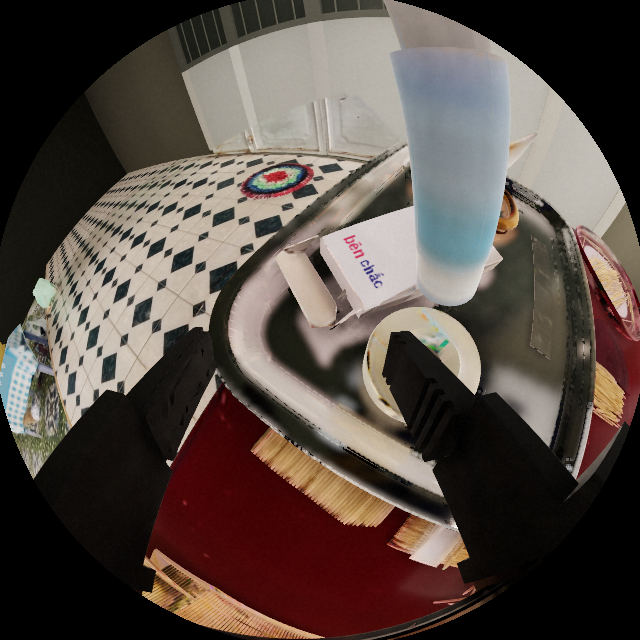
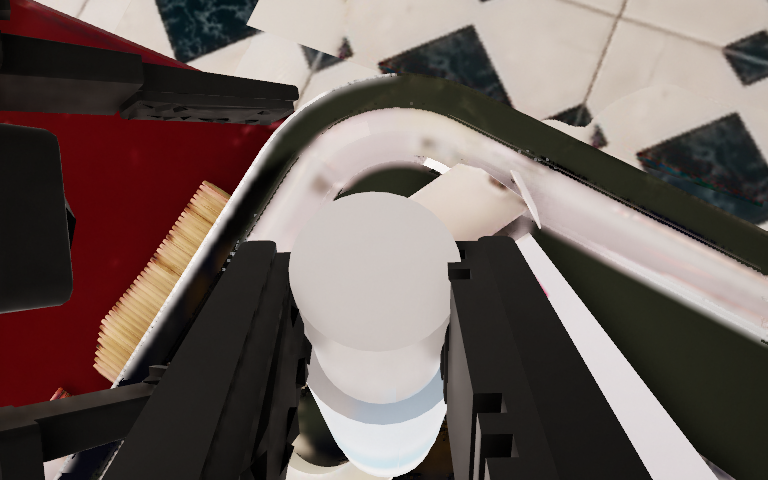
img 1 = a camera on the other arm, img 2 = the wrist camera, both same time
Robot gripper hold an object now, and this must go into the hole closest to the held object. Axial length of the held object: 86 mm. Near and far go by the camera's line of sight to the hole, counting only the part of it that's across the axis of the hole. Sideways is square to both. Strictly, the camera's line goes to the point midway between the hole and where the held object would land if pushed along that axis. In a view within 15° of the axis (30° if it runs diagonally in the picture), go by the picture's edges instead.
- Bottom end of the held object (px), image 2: (385, 425)
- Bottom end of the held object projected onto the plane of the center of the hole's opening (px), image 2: (393, 419)
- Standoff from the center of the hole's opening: 2.52 cm
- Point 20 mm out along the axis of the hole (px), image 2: (302, 420)
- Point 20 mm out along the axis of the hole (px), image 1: (449, 340)
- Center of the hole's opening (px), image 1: (428, 360)
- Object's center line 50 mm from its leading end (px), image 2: (381, 364)

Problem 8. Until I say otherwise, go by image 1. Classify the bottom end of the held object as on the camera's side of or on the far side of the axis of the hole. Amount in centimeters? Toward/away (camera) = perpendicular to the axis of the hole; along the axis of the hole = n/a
Far side, 1.45 cm

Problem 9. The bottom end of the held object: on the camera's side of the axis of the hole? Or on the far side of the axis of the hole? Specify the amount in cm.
Far side, 1.45 cm
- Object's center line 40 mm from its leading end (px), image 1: (458, 157)
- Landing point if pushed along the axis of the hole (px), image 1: (425, 315)
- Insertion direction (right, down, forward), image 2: [0.08, 0.22, 0.97]

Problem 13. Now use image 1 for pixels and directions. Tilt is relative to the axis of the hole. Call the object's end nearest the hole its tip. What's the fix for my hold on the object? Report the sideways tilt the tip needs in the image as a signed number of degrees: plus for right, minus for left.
-12°
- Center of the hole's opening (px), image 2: (318, 417)
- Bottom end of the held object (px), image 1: (447, 279)
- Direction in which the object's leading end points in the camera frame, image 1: [0.31, 0.51, 0.80]
